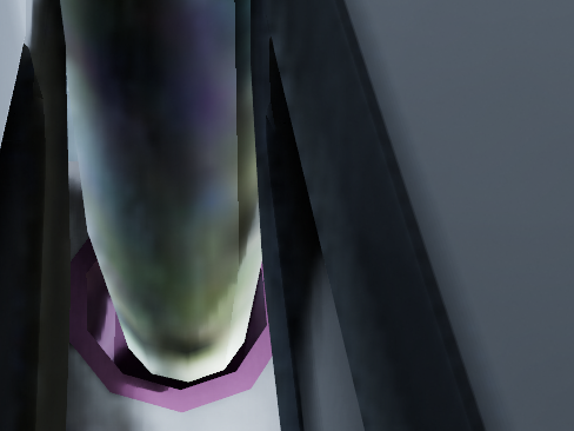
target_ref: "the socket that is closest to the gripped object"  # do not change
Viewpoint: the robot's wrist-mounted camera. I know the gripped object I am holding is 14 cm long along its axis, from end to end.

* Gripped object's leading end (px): (185, 326)
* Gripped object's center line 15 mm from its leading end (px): (173, 143)
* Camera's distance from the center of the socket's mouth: 8.4 cm
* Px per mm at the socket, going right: 17.8
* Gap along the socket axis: 3 mm
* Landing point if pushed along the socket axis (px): (182, 347)
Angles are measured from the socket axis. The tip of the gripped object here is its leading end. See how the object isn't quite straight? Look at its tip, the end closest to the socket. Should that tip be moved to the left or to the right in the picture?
Left
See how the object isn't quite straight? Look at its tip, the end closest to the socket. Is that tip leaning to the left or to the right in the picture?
Right
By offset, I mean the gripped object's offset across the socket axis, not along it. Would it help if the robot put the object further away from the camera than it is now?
Yes
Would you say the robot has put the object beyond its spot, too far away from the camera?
No
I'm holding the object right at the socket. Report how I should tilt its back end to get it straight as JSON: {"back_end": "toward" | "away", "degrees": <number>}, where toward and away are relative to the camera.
{"back_end": "toward", "degrees": 8}
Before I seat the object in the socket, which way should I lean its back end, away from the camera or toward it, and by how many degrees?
Toward the camera, by 8 degrees.
